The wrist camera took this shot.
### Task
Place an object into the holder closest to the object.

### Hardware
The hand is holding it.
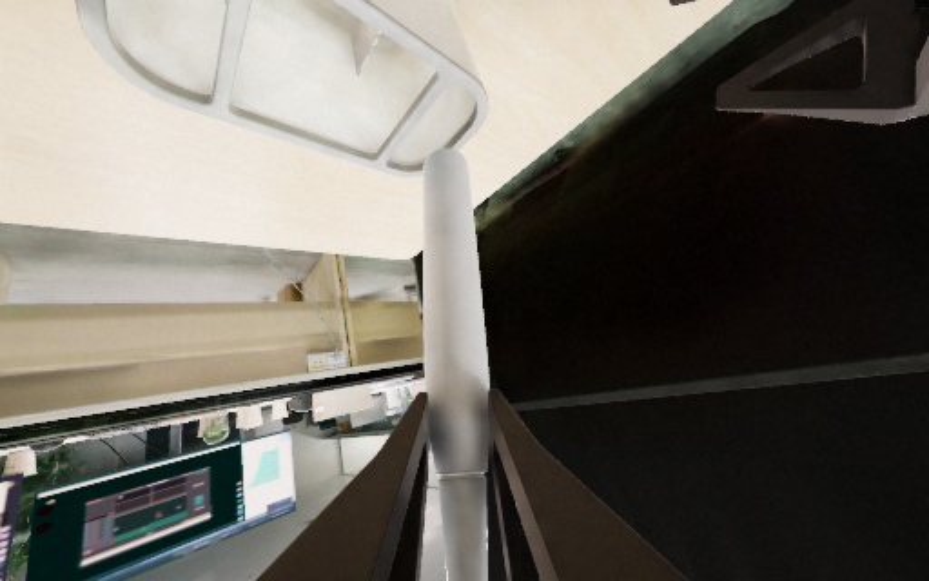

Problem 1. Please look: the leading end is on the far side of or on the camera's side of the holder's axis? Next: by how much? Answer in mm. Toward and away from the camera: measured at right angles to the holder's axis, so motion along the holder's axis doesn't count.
camera's side, 1 mm
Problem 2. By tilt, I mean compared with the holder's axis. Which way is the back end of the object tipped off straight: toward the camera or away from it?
The back end is tipped toward the camera.
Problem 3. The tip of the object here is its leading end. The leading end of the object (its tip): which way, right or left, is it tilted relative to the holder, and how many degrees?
Right, 8°
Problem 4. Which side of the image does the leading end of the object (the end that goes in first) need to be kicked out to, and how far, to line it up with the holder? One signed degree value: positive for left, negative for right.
8°
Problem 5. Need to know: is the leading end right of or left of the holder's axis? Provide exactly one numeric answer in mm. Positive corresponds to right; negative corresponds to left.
2
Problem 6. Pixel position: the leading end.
[445, 166]
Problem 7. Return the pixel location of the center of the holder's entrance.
[434, 138]
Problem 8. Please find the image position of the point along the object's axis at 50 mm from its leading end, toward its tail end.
[449, 238]
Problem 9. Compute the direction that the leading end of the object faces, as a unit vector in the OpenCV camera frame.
[-0.06, -0.87, 0.49]
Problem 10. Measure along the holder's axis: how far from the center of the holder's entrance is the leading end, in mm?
21 mm
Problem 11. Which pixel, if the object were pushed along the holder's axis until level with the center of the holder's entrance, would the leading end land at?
[438, 136]
